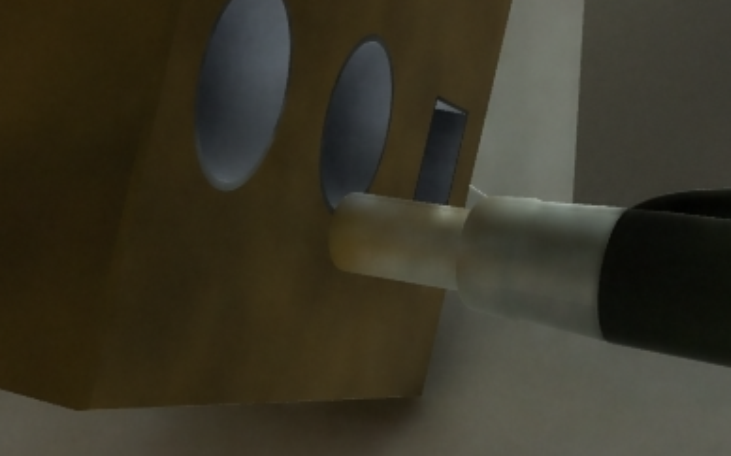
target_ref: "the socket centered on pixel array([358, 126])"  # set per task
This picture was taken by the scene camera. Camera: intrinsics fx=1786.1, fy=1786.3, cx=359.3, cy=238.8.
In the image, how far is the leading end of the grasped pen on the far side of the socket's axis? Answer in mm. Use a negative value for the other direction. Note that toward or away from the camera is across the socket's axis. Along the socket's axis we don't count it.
-4
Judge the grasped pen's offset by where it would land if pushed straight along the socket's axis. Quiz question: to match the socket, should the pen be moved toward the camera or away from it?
Away from it
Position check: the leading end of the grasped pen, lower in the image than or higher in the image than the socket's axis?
Lower
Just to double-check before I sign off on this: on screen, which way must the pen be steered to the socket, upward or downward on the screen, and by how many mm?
Upward, 8 mm
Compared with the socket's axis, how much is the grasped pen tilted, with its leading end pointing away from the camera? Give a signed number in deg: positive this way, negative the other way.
6
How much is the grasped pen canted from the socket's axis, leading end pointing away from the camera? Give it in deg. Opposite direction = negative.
6
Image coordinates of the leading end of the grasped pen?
[345, 230]
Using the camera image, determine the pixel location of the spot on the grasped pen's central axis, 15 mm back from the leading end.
[526, 260]
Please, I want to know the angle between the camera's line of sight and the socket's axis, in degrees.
70
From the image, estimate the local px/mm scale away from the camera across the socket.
4.4
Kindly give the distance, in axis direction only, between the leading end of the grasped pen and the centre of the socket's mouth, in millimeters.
2
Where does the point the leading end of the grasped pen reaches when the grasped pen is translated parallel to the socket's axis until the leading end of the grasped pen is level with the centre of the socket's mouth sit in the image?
[318, 224]
